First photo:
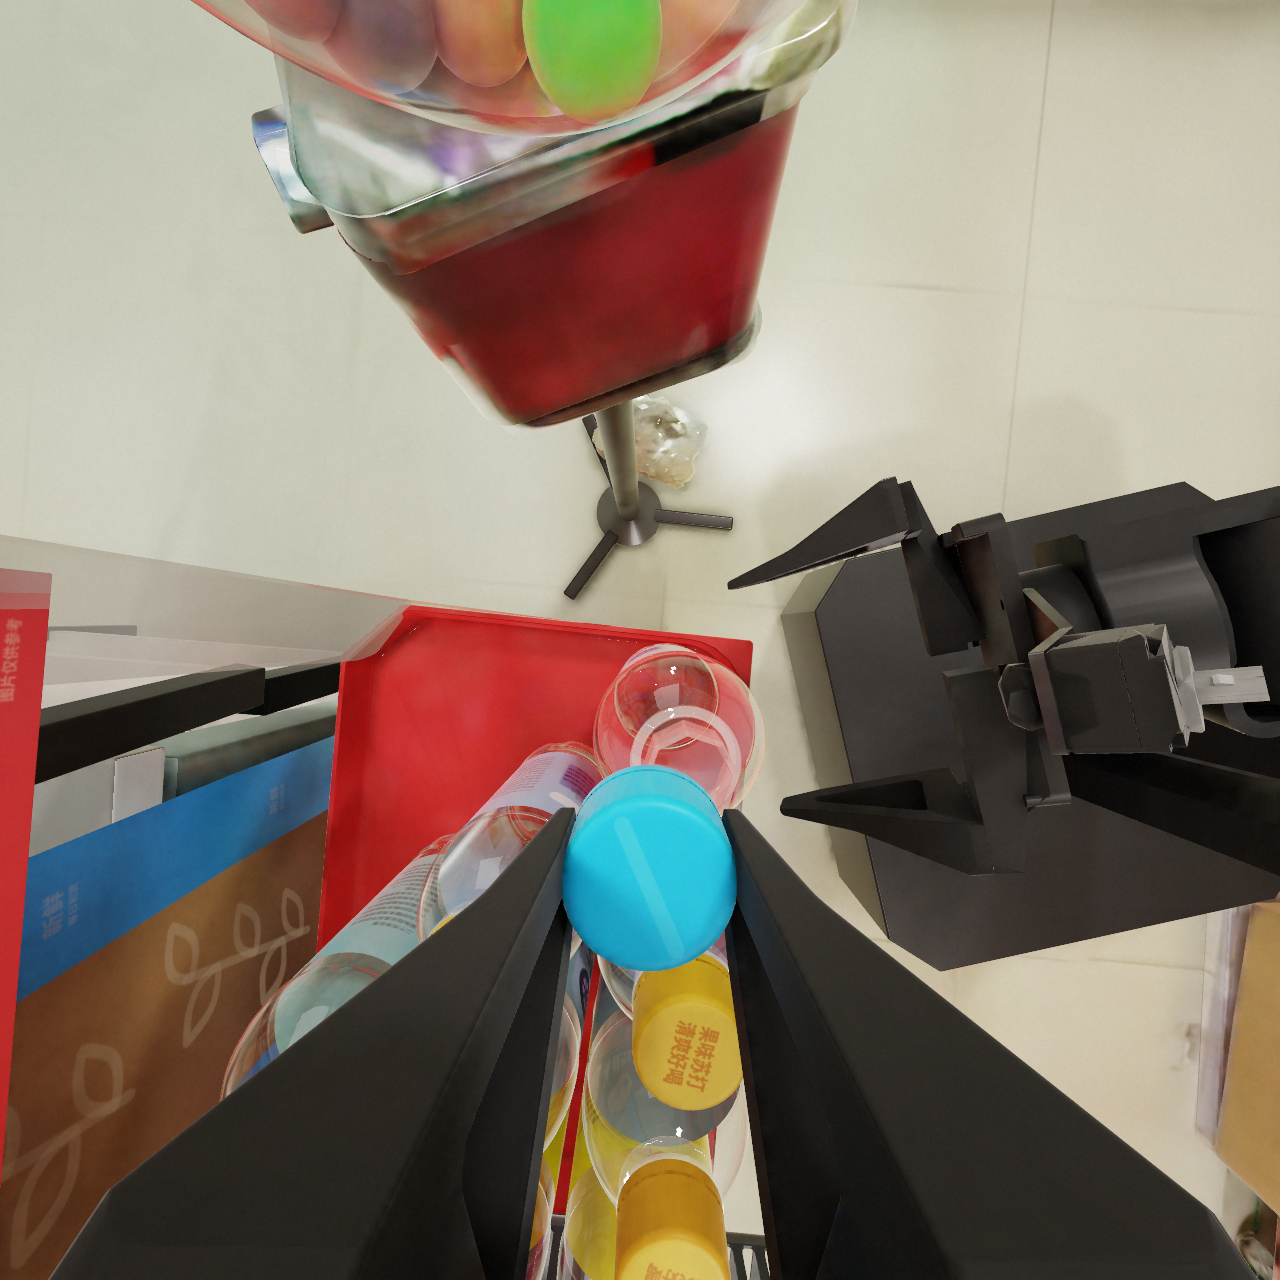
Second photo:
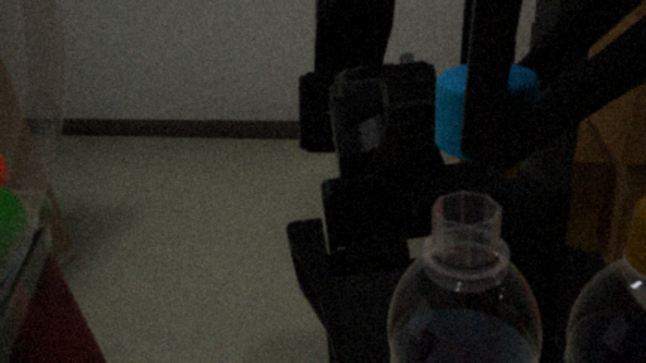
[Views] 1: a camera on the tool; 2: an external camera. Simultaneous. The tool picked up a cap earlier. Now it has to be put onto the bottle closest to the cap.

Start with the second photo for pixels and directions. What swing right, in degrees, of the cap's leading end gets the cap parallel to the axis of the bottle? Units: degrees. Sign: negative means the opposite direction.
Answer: 0

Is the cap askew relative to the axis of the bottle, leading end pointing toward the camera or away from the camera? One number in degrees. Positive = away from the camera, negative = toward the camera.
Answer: 0

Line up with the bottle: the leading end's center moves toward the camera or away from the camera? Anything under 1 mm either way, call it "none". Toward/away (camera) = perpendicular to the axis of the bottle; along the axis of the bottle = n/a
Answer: Away
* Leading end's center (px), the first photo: x=648, y=840
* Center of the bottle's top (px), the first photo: x=690, y=778
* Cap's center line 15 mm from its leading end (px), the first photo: x=649, y=873
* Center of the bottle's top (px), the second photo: x=466, y=208
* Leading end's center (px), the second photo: x=483, y=139
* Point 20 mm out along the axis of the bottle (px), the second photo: x=468, y=157
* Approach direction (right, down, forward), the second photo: [0.10, 0.87, 0.48]
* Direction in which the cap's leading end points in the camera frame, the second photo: [0.09, 0.88, 0.47]
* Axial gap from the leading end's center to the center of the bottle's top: 31.7 mm
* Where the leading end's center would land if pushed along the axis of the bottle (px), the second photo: x=479, y=225
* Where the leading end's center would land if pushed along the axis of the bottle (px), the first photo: x=647, y=793
